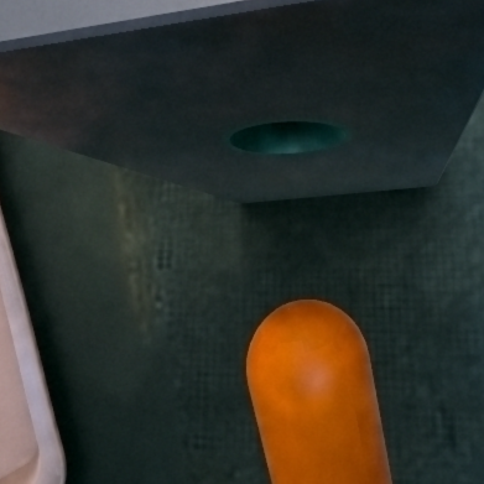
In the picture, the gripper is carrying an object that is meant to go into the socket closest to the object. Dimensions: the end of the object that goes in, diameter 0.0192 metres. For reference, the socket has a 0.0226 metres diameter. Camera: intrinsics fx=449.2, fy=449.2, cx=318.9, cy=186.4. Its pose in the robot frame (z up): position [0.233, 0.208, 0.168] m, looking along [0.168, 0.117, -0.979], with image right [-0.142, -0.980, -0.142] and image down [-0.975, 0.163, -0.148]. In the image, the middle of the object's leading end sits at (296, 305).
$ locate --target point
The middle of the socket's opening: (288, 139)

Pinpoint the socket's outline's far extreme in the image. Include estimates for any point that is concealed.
(288, 153)
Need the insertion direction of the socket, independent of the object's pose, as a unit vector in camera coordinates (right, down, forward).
[-0.07, -0.99, 0.16]
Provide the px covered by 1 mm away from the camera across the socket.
1.4
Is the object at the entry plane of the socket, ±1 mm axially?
No
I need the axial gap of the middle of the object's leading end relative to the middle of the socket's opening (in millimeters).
29.8 mm
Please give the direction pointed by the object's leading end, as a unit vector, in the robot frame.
[0.93, -0.01, 0.36]
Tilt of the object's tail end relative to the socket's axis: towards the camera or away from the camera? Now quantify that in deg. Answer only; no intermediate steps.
Away, 20°
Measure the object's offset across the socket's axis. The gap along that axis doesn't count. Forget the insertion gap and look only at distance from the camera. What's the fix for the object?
Move it away from the camera.
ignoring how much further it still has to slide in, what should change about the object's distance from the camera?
make it farther
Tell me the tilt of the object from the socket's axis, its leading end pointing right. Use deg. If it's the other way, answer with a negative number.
-8
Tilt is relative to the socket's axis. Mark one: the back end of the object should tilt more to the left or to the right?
left
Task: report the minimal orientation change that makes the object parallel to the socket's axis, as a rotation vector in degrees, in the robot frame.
[2, 21, -4]
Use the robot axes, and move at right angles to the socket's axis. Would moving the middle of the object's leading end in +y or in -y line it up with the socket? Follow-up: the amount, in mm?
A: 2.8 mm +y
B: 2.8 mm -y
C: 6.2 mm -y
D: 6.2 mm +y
A
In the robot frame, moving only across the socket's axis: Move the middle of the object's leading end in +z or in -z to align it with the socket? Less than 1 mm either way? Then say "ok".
-z
